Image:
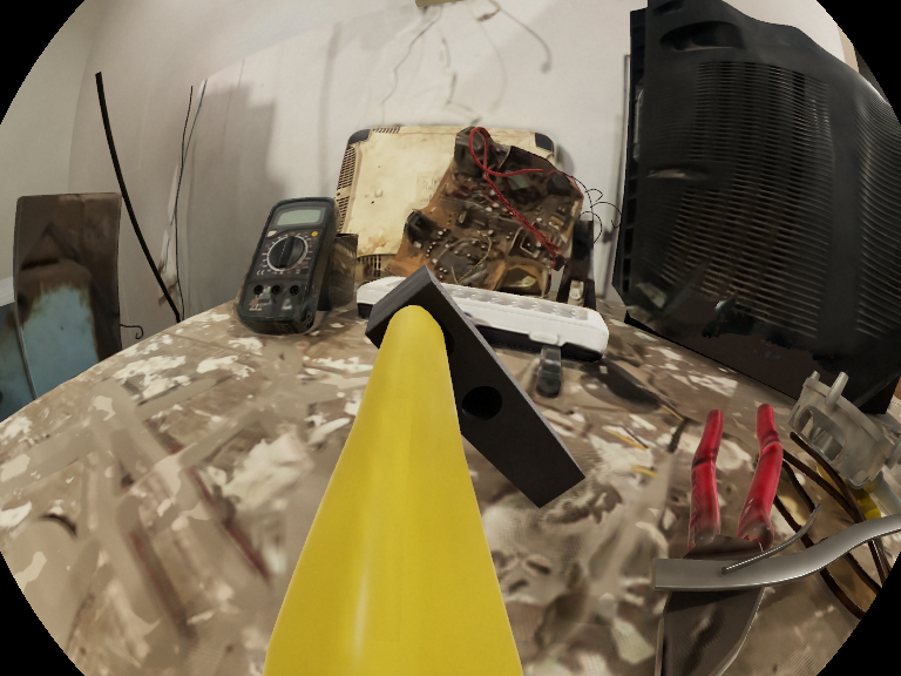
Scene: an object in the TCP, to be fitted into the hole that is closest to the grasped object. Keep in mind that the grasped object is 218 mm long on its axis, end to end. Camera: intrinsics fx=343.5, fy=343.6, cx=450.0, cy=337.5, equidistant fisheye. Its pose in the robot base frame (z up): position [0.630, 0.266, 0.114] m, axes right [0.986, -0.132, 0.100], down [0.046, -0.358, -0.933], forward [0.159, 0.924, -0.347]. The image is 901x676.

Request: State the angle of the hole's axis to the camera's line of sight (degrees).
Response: 22°

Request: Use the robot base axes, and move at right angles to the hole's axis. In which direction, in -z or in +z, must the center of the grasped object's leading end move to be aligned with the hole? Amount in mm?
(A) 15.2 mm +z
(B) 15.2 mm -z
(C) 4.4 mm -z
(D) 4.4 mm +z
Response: C

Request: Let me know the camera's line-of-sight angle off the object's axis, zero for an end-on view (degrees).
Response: 21°

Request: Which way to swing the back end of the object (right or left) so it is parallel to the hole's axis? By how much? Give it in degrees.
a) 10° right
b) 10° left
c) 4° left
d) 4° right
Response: d

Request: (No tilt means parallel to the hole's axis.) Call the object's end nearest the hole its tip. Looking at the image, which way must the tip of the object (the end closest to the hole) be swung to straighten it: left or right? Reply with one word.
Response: left

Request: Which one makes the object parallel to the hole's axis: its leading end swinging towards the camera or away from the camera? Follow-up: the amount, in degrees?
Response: 0°

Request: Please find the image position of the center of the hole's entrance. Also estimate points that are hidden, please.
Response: (426, 341)

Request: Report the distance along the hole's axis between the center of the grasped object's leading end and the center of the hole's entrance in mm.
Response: 2.6 mm

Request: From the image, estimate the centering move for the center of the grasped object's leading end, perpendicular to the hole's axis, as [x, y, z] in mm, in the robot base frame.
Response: [3.3, 0.0, -4.4]

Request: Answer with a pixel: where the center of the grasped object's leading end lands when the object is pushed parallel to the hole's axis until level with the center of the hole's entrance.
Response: (416, 326)

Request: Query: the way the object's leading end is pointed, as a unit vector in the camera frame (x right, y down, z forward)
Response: [-0.06, -0.38, 0.92]

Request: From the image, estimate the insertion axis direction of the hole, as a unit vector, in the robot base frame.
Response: [0.00, 1.00, 0.00]

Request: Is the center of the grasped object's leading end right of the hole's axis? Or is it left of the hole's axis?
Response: Left

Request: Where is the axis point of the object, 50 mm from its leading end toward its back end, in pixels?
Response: (407, 451)

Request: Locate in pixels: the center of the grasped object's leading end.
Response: (416, 329)

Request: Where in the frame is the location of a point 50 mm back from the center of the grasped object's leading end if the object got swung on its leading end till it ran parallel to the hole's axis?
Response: (431, 445)

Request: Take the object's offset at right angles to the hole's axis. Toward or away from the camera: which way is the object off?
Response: Toward the camera

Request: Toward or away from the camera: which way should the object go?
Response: Away from the camera
